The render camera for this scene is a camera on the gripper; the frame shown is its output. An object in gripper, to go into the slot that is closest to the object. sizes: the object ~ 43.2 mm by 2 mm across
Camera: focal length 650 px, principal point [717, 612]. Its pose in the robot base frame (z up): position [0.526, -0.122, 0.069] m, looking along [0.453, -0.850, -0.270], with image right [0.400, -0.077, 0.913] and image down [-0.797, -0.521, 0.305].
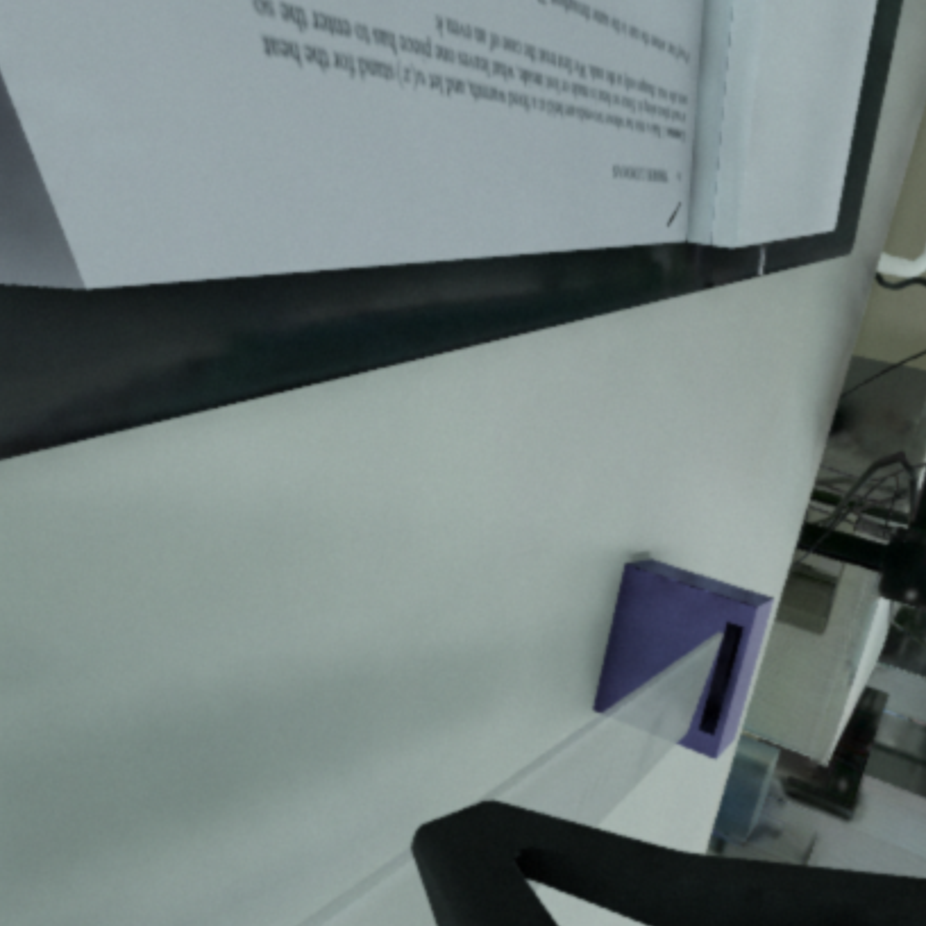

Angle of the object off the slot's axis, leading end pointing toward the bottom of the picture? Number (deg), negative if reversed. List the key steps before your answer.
Leading end at [702, 683]
50 mm back along its center line: [654, 726]
If it were straight, that would be at [647, 723]
The difference has a component of 2.8 px toward the bottom of the picture
At about 3.09 px/mm, that's 2.8 / 3.09 = 0.9 mm
Its tail end leans asin(0.9 / 50) = 1° that way, so its leading end points toward the top of the picture
Final answer: -1
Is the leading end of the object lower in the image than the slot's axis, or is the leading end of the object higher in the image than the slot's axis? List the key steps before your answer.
Leading end at [702, 683], slot at [720, 679]
Gap along the axis ≈ 17.0 mm
Pushed straight in, it lands at [717, 673]
Its miss has a component of 6.5 px toward the top of the picture
Scale that way ≈ 2.38 px/mm
Offset = 6.5 / 2.38 = 2.7 mm
Final answer: higher
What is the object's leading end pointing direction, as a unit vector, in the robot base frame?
[0.67, -0.74, -0.05]
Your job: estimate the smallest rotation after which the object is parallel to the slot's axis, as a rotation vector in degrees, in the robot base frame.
[-2, -2, 0]
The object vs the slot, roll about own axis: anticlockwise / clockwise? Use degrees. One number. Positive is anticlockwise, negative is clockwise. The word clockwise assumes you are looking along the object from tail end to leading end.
-6
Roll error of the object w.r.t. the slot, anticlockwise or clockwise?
clockwise
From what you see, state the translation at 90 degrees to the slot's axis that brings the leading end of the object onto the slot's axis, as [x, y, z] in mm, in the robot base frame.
[-1.7, -1.5, 2.2]
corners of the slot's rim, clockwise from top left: [727, 621], [743, 627], [714, 736], [698, 730]
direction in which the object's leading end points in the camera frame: [0.28, -0.17, 0.95]
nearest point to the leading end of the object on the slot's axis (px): [706, 690]
